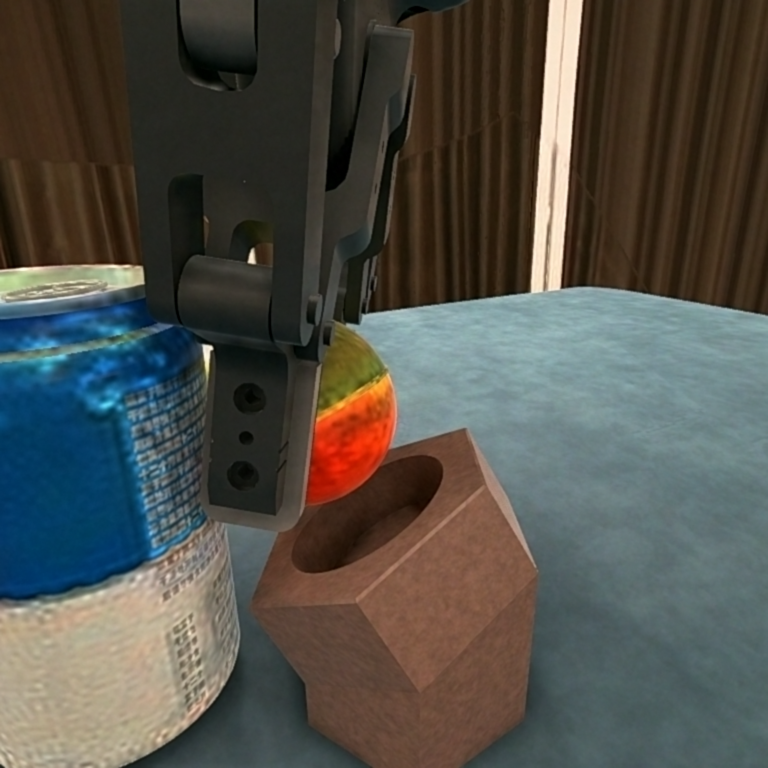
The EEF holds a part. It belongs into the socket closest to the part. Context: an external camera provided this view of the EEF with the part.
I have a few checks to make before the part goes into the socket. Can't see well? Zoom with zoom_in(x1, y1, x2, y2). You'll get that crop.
zoom_in(270, 350, 560, 640)
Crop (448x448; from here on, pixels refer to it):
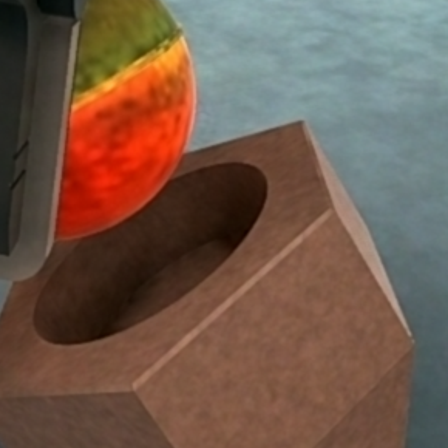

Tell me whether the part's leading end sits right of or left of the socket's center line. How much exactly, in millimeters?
1.7 mm left

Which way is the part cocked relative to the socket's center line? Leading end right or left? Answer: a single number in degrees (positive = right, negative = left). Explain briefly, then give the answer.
Leading end at (117, 216)
10 mm back along its center line: (90, 166)
If it were straight, that would be at (86, 170)
The difference has a component of 5.6 px right
At about 5.89 px/mm, that's 5.6 / 5.89 = 1.0 mm
Its back end leans asin(1.0 / 10) = 6° that way, so its leading end points left
So: -6

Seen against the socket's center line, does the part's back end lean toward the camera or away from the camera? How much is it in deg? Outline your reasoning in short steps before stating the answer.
If it were straight, the part would be seen about 70° from end-on
It's seen about 73° from end-on
Its back end leans 73 - 70 = 3° away from the camera, so its leading end points toward the camera
So: 3° away

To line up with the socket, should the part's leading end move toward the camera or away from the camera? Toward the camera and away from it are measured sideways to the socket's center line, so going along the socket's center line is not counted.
toward

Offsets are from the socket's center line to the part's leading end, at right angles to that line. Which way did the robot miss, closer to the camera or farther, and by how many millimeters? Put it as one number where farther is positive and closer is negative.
+6.0 mm

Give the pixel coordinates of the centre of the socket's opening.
(148, 244)

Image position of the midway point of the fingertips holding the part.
(23, 165)

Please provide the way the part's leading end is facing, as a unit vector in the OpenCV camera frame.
[0.44, 0.88, 0.15]

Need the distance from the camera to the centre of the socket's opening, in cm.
14.6 cm

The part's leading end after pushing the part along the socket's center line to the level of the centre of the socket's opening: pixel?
(132, 239)
